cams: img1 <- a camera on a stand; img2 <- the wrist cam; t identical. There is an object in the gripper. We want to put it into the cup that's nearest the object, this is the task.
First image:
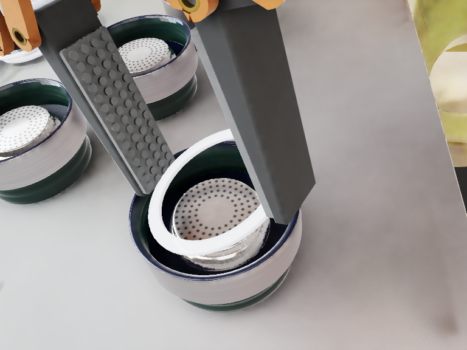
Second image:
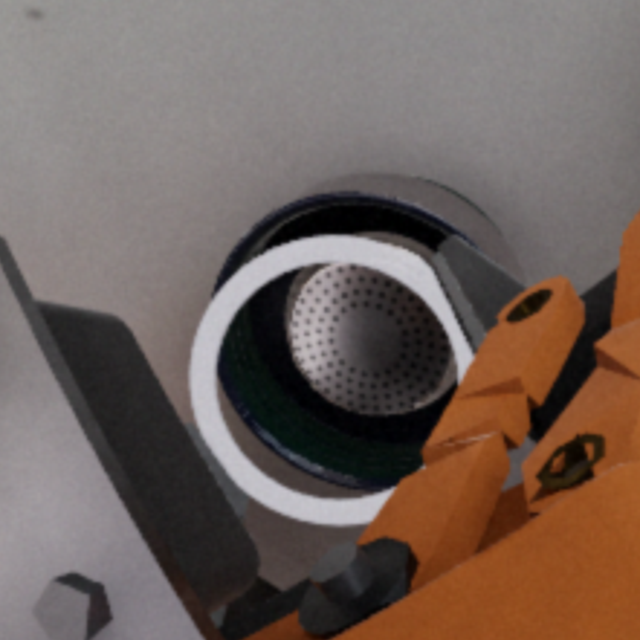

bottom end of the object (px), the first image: (216, 186)
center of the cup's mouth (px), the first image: (212, 201)
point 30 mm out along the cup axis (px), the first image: (196, 148)
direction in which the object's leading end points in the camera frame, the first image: [0.45, 0.62, 0.64]
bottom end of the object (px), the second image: (335, 383)
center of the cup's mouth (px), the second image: (359, 352)
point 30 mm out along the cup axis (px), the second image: (314, 419)
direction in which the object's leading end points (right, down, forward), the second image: [0.13, 0.10, 0.99]
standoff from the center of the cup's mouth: 9.9 mm
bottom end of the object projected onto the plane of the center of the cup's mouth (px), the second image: (349, 363)
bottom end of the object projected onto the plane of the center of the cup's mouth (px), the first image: (221, 202)
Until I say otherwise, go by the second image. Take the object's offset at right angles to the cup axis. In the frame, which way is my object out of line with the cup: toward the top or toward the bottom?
bottom
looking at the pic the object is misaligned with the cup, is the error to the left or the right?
to the left
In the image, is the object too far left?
Yes
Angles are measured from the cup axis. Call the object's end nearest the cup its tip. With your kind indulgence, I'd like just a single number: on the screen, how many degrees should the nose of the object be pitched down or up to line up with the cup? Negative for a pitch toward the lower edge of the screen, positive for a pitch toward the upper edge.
+15.8°
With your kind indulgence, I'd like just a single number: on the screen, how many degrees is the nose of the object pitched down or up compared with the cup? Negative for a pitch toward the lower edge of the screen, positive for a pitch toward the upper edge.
-15.8°
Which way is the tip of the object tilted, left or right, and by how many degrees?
Left, 9.1 degrees
